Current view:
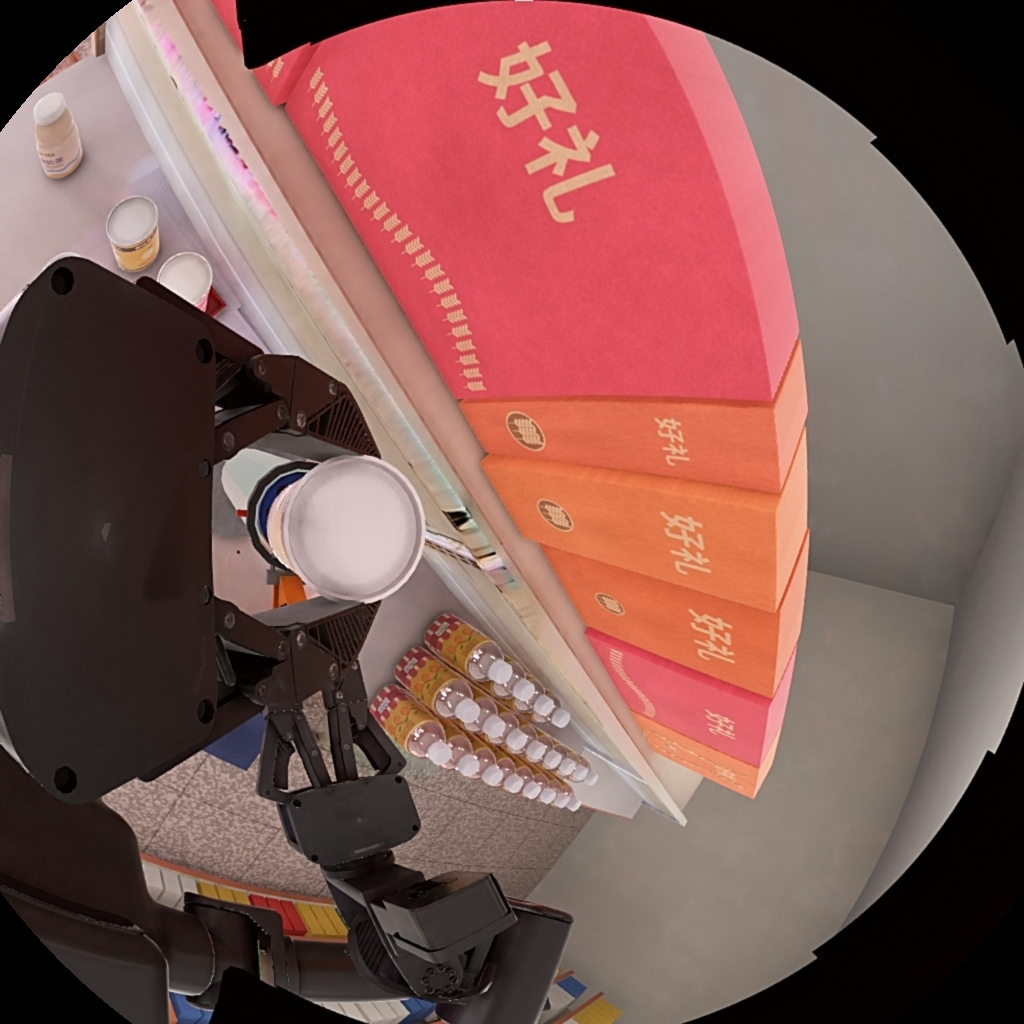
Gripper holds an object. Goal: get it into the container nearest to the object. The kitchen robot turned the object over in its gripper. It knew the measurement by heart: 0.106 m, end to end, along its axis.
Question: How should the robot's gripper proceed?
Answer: Tilt the object's back end 5° right and 12° down in the image, pivoting on its leading end. Move the object 0.5 mm up in the image. Then guide it straight in.

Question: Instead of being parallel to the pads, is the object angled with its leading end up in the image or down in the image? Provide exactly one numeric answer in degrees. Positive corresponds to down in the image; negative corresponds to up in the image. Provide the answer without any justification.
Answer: 0

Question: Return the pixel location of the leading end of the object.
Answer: (313, 527)

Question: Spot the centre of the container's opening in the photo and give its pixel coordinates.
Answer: (301, 517)

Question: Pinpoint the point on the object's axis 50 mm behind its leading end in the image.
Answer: (329, 528)

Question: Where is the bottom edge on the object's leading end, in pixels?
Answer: (321, 574)

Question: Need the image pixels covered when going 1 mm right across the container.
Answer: 1.4

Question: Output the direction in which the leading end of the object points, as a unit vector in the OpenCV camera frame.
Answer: [-0.58, 0.02, 0.81]

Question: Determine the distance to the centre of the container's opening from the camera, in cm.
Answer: 31.3 cm

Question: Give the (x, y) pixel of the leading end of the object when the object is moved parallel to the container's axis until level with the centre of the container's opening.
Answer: (302, 518)

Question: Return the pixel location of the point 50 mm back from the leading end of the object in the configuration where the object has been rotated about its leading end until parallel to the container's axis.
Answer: (340, 546)
